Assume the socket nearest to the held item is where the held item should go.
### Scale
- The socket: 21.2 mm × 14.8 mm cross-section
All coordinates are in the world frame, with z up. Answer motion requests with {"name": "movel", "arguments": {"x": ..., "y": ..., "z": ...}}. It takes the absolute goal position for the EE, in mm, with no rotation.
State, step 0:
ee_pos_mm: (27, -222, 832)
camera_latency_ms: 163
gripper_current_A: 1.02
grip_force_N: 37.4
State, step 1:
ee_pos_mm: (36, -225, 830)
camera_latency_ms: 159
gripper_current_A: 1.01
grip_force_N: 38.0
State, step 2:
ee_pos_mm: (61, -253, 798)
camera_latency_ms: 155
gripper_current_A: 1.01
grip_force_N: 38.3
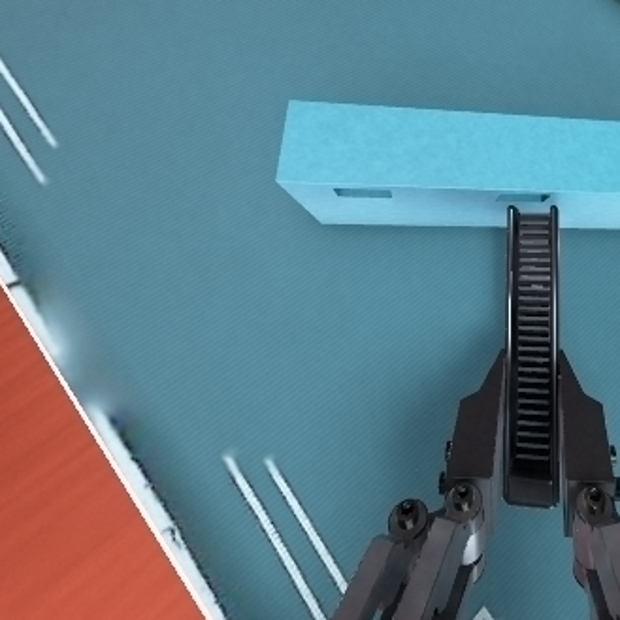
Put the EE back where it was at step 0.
{"name": "movel", "arguments": {"x": 27, "y": -222, "z": 832}}

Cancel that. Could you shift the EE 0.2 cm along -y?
{"name": "movel", "arguments": {"x": 61, "y": -255, "z": 798}}
